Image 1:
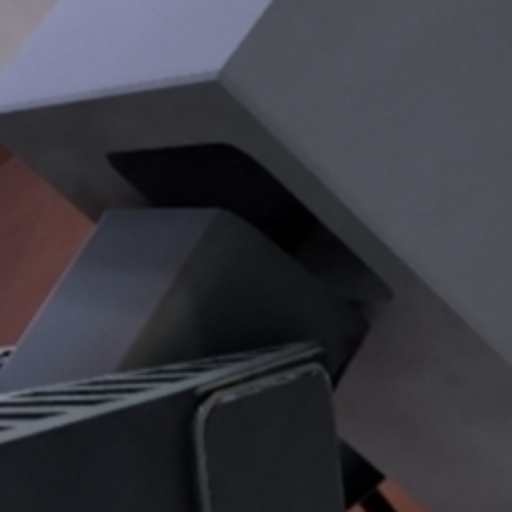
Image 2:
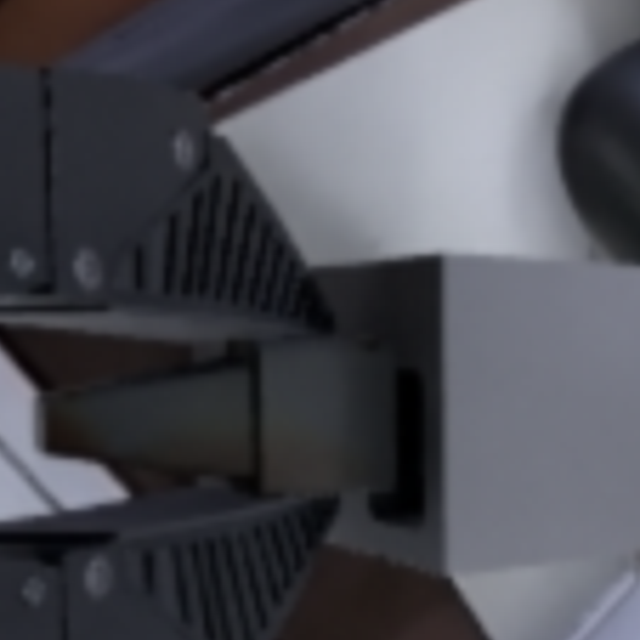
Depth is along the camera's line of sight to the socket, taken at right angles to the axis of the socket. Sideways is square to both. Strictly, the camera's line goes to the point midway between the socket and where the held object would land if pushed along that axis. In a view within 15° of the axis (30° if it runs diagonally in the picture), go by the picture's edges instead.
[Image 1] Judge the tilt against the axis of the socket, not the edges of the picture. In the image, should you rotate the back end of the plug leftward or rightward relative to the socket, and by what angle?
Leftward, 4°
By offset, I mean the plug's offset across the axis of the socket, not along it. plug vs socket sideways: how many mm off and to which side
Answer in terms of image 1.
1 mm, right
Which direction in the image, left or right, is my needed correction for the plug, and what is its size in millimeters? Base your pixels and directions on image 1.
Left, 1 mm
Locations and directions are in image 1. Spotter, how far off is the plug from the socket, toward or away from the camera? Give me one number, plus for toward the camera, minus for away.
-7 mm
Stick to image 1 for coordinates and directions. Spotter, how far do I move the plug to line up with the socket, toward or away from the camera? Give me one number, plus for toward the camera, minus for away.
+7 mm
